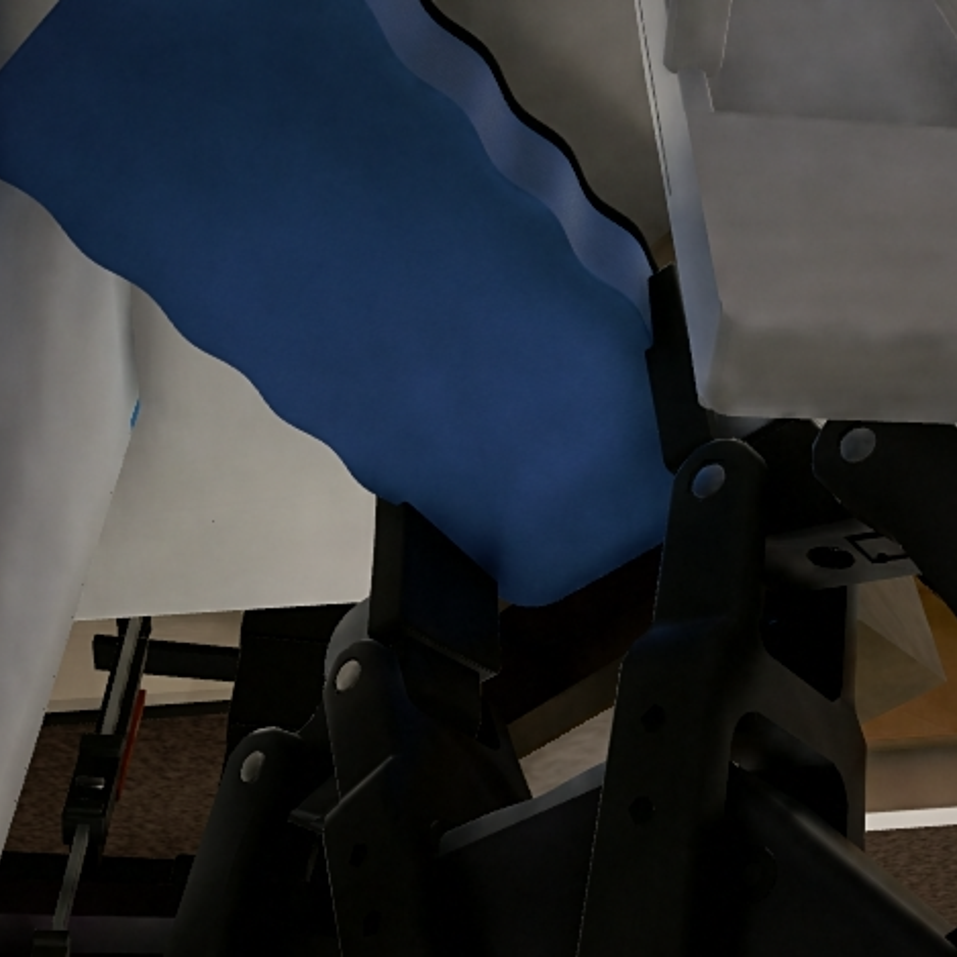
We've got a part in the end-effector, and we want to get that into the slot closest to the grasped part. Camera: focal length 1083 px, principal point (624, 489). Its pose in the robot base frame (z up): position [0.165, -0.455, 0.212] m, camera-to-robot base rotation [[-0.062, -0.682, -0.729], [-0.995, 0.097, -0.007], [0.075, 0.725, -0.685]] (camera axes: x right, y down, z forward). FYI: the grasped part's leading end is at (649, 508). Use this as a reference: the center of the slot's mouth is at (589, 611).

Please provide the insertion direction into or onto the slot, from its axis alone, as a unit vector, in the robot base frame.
[-0.77, -0.64, 0.00]
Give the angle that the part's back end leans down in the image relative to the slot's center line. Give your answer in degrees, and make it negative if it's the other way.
-9
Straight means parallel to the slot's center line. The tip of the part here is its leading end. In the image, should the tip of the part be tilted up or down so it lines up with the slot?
up
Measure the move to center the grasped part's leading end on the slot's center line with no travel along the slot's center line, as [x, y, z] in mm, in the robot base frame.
[-11.4, 13.9, 9.4]
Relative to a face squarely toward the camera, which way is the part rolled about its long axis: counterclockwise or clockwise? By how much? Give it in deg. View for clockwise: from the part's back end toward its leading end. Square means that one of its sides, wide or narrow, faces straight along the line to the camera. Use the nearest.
Clockwise, 28°
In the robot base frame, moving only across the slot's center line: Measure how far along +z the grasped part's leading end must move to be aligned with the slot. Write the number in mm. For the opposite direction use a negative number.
9.4
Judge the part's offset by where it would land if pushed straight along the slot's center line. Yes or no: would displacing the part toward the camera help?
No
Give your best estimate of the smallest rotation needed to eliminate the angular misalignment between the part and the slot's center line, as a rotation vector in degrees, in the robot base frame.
[6, -7, 4]
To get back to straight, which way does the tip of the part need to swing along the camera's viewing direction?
Away from the camera
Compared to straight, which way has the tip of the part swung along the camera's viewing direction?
Toward the camera
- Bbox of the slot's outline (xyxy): [480, 475, 724, 741]
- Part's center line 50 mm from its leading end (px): (437, 299)
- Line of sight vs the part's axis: 59°
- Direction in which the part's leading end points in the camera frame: [0.62, 0.61, 0.48]
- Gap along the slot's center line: 3.3 mm
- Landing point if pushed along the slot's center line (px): (662, 517)
